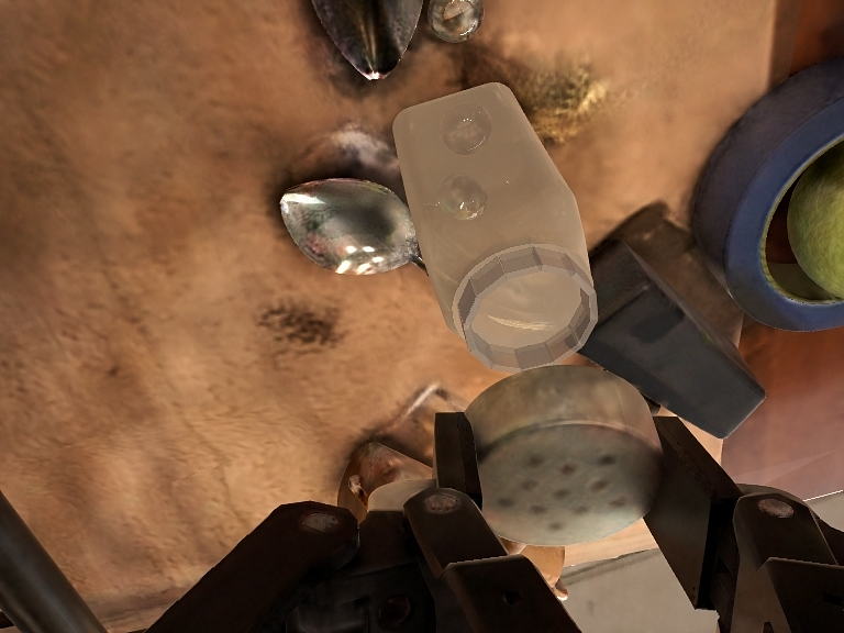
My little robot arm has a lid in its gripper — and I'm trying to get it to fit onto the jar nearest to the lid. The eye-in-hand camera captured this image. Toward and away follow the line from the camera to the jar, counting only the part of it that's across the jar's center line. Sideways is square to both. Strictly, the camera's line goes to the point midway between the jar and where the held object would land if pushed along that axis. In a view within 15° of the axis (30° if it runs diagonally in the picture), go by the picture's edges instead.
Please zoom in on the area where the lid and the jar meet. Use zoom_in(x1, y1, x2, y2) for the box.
zoom_in(340, 130, 740, 530)
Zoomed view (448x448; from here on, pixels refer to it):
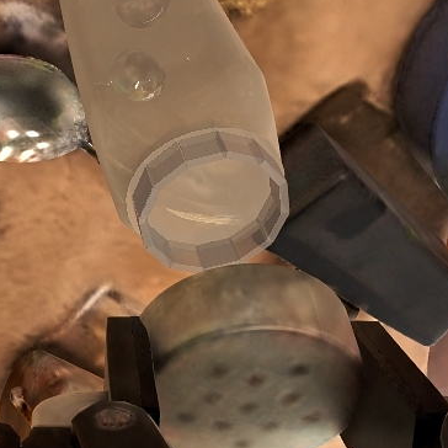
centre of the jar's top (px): (215, 216)
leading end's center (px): (238, 337)
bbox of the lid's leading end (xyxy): [130, 260, 347, 405]
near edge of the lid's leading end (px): (208, 263)
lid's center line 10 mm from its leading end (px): (245, 378)
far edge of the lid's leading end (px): (263, 402)
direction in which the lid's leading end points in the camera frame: [-0.01, -0.63, 0.78]
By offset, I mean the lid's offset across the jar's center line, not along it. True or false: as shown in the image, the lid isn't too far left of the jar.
False
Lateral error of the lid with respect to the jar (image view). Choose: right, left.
Left
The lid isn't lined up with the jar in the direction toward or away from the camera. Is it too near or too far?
Too near
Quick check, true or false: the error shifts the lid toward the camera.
True
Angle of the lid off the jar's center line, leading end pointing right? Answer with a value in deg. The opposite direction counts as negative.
+7
